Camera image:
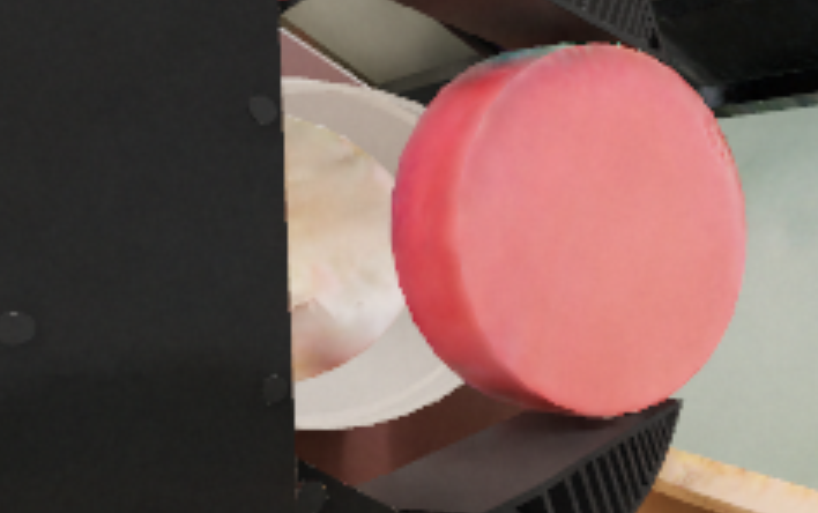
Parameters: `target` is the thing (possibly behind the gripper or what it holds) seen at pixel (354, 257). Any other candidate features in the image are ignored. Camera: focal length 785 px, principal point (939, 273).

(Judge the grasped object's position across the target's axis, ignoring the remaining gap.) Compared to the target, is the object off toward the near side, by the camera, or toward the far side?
Toward the far side, 32 mm.

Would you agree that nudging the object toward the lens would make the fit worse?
No

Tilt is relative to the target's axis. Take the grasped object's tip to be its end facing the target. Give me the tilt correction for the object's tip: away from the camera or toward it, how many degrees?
Away from the camera, 14°

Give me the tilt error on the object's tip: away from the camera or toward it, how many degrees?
Toward the camera, 14°

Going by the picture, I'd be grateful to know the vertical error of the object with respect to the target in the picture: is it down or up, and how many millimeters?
Up, 6 mm
